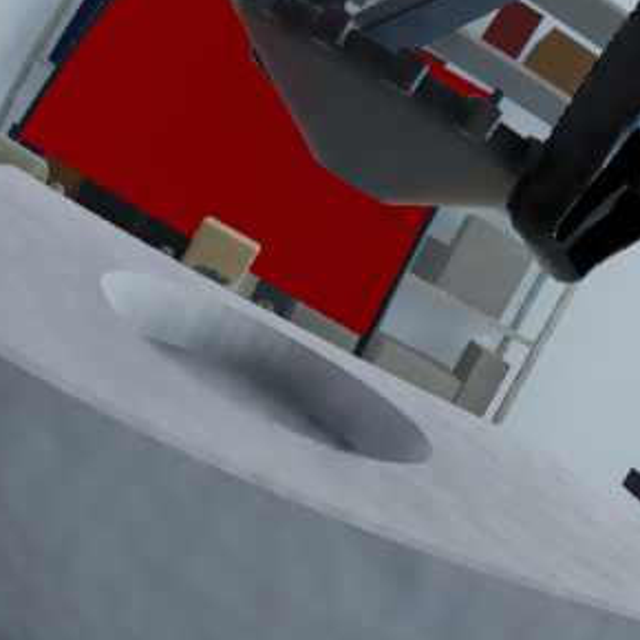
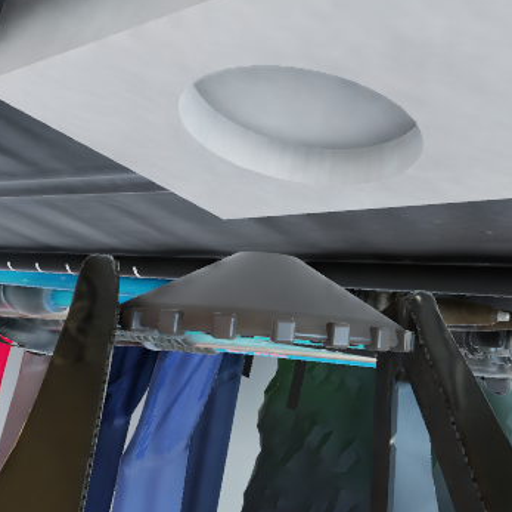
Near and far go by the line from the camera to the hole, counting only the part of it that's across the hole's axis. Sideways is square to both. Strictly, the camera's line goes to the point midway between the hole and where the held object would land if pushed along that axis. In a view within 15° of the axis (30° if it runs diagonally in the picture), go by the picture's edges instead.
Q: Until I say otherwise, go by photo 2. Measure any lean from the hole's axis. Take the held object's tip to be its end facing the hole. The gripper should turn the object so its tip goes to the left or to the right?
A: So the tip goes to the right.
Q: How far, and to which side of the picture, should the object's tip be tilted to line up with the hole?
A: 5.3° to the right
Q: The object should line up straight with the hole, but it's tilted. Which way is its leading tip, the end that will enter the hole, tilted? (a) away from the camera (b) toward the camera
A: b
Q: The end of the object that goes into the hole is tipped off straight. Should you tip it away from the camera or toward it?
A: away
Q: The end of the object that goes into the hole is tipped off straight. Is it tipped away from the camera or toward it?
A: toward
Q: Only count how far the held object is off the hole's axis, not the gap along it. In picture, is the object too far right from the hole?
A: No
